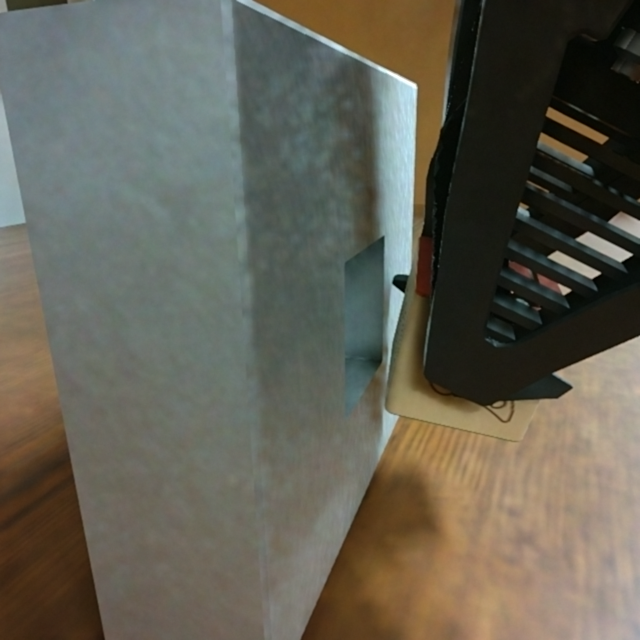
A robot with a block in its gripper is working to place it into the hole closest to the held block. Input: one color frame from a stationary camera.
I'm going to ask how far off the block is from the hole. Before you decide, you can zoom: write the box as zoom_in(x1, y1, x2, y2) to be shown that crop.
zoom_in(180, 170, 570, 560)
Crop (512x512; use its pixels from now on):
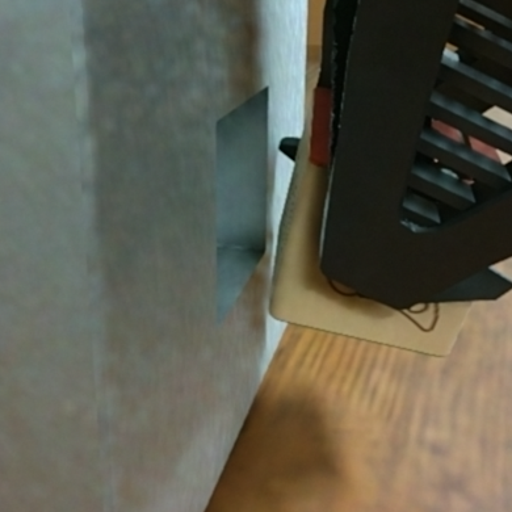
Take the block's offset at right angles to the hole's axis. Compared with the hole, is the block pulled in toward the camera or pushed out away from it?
Pushed out
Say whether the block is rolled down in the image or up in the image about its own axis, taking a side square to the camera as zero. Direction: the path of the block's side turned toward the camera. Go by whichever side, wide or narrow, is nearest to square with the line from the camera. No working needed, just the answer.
Down
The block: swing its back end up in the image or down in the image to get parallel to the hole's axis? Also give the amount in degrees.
Up, 7 degrees
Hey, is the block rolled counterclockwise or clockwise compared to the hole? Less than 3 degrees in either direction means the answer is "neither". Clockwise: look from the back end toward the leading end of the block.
Counterclockwise
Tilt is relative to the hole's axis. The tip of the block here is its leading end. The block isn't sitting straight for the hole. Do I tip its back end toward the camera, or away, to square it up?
Toward
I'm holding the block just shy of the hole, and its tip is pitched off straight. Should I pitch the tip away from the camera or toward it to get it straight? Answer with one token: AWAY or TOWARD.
AWAY
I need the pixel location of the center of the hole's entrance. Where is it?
(245, 197)
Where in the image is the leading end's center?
(290, 196)
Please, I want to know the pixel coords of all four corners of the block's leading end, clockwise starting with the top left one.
(313, 83), (307, 160), (266, 319), (278, 222)
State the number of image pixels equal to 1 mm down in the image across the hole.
6.1
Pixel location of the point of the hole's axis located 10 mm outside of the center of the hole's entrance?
(305, 203)
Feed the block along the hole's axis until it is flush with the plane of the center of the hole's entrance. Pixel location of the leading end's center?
(254, 193)
